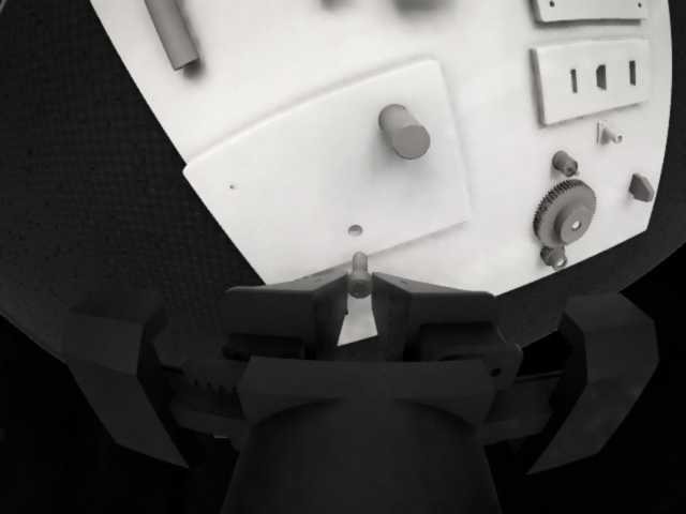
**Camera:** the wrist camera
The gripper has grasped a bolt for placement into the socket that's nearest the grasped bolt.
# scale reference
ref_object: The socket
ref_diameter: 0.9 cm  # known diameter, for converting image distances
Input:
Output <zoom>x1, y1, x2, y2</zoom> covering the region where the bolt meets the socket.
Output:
<zoom>300, 200, 410, 310</zoom>
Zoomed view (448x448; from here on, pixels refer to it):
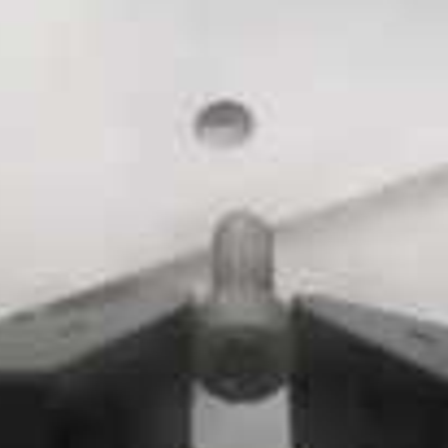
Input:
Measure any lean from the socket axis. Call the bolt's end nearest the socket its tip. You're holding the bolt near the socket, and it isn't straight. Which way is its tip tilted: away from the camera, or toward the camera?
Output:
away
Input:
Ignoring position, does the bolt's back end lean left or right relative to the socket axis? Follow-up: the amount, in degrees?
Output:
Left, 5.2 degrees
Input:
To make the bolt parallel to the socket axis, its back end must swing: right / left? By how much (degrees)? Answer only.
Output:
Right, 5.2 degrees
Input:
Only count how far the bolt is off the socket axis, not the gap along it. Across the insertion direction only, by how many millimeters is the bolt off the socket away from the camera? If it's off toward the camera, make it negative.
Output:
+1.9 mm
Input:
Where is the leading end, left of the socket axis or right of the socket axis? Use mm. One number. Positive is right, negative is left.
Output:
0.2
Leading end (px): (243, 235)
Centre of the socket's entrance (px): (224, 126)
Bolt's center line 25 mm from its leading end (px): (242, 348)
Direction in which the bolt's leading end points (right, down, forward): [0.05, -0.55, 0.84]
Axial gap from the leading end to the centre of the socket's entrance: 23.3 mm
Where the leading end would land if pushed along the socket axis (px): (227, 135)
